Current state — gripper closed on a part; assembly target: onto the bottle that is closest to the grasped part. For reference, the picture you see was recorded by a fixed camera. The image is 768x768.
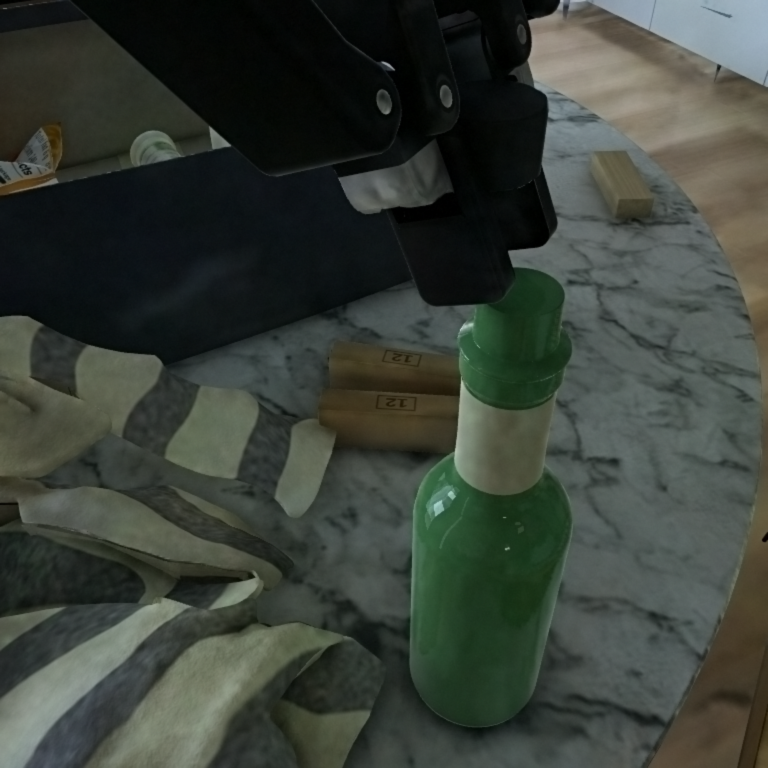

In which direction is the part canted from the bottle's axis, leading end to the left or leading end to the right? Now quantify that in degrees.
right, 1°
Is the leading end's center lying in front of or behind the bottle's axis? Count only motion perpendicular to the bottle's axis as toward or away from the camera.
behind
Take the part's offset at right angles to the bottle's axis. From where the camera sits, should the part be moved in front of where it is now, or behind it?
in front
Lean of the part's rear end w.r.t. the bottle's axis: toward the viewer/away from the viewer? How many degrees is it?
0°
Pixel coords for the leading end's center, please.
(487, 167)
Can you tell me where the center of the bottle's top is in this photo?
(521, 290)
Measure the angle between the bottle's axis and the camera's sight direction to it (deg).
55°
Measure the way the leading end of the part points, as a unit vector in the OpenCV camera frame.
[0.02, 0.74, 0.67]
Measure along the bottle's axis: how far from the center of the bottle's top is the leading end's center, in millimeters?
29.1 mm
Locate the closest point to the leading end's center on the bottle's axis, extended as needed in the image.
(536, 175)
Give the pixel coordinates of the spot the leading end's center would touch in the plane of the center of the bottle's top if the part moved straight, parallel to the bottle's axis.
(477, 281)
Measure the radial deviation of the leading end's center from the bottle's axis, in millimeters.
10.6 mm
